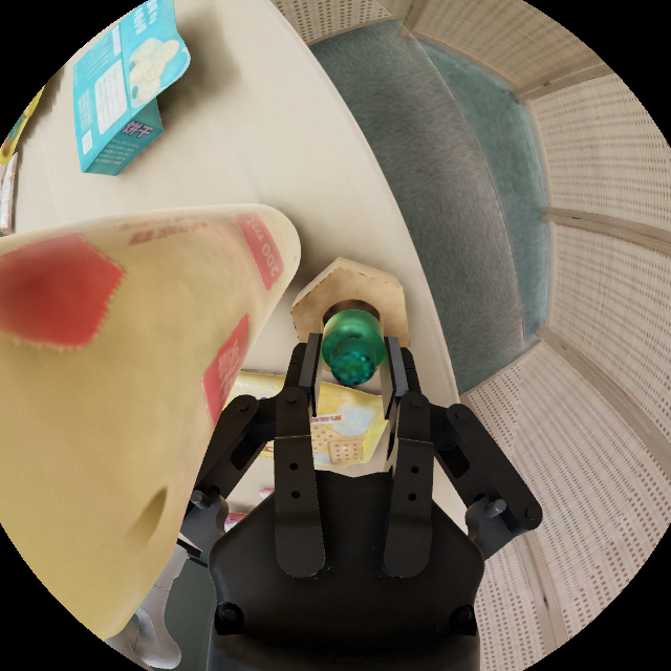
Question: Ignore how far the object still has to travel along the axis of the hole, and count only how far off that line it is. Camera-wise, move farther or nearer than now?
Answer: Farther
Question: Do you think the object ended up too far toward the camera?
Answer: Yes
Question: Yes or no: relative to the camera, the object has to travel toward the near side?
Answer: No
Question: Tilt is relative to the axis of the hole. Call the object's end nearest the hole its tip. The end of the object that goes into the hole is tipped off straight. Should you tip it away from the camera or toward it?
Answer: away
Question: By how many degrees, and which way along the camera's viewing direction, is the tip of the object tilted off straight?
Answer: 8° toward the camera
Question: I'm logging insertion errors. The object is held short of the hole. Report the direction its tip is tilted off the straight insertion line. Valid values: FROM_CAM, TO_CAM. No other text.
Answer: TO_CAM
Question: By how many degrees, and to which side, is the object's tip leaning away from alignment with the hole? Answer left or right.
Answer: 3 degrees, right
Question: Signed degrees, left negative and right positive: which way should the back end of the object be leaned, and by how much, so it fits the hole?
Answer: +3°
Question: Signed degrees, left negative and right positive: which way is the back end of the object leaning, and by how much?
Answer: -3°
